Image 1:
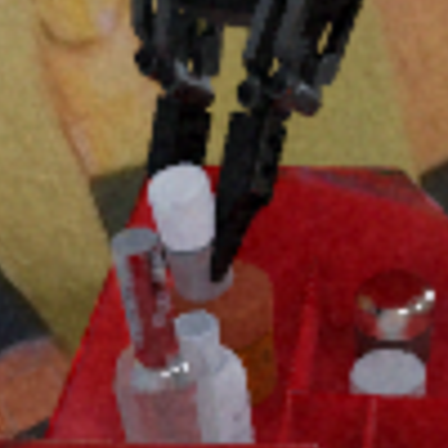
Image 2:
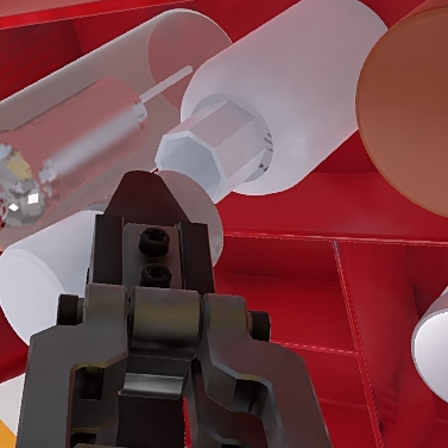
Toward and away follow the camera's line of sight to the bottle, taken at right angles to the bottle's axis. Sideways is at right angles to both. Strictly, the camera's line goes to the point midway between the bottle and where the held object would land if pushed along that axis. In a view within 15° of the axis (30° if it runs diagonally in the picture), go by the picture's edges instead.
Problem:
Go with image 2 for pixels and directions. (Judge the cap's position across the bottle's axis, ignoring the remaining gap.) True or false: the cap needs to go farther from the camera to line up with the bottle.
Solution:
True
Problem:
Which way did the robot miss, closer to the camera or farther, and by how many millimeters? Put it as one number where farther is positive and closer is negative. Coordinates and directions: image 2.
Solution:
-2.8 mm
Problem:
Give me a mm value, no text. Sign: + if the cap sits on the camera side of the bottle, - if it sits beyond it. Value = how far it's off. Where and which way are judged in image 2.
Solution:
2.8
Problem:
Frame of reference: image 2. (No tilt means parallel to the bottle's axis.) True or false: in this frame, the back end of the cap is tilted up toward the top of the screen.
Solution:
True
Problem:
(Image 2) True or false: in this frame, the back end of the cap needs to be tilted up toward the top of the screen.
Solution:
False
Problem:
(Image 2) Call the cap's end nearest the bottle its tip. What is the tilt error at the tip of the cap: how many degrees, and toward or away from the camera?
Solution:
1.5° toward the camera
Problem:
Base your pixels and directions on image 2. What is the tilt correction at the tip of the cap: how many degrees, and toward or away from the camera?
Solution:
1.5° away from the camera
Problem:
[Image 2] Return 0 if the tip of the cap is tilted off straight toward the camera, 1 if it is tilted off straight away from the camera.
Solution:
0
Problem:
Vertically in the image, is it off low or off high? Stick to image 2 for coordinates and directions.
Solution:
Low
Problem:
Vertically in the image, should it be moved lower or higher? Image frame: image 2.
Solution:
Higher
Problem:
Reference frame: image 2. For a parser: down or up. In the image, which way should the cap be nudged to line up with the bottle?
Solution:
up
